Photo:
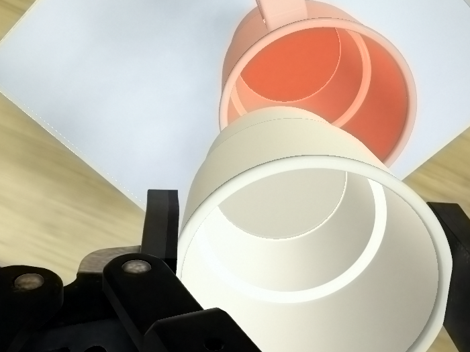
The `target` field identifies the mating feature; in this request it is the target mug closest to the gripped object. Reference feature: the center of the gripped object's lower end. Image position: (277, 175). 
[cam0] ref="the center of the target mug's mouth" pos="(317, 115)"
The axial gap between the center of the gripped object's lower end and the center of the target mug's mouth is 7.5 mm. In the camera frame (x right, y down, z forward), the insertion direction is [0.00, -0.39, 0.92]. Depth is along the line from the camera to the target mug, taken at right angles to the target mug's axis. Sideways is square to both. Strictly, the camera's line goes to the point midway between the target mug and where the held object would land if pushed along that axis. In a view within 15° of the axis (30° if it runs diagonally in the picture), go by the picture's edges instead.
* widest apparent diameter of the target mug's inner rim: 185 px
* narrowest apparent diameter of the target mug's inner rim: 164 px
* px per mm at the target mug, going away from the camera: 2.9
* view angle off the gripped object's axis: 23°
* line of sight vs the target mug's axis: 26°
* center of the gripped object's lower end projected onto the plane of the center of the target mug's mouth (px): (274, 165)
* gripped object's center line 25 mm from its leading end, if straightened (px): (289, 218)
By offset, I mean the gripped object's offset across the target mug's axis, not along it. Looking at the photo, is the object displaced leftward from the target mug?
Yes
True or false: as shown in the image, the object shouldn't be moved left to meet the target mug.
True
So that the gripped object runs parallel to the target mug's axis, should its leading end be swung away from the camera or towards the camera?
towards
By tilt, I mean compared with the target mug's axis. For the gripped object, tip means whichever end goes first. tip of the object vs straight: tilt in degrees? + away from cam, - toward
+6°
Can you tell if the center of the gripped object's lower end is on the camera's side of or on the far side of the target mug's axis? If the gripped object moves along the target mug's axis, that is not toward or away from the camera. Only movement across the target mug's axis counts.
far side
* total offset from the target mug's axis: 21.7 mm
